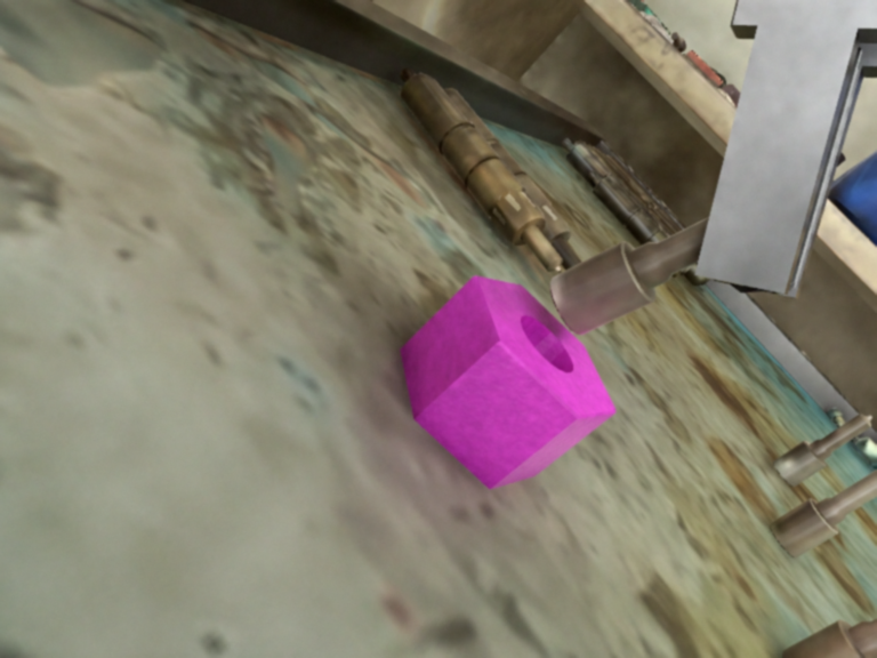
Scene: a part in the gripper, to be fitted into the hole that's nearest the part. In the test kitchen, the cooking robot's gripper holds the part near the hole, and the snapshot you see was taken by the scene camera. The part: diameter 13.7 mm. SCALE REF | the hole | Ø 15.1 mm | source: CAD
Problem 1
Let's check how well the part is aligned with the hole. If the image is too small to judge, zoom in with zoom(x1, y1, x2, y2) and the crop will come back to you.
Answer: zoom(450, 120, 800, 470)
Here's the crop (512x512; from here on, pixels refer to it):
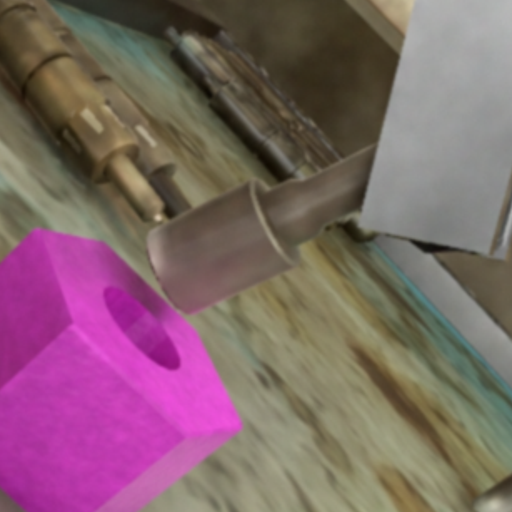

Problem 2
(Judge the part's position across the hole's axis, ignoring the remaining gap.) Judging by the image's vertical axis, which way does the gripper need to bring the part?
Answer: Down

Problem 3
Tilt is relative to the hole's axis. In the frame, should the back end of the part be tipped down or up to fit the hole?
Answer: up

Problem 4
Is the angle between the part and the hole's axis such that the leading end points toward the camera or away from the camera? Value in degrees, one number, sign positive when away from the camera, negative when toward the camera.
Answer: 5

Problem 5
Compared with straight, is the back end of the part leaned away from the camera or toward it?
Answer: Toward the camera

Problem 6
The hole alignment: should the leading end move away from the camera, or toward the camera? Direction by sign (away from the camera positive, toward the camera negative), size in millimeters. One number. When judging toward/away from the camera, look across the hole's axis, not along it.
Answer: -9.8
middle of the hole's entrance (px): [142, 327]
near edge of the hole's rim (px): [129, 339]
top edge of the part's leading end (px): [148, 230]
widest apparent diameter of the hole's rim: 109 px
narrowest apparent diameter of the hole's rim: 33 px
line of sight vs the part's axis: 71°
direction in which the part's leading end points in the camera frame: [-0.77, 0.40, 0.49]
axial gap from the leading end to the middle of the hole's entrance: 5.7 mm
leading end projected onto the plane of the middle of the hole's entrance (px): [142, 297]
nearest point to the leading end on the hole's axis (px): [171, 301]
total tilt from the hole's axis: 16°
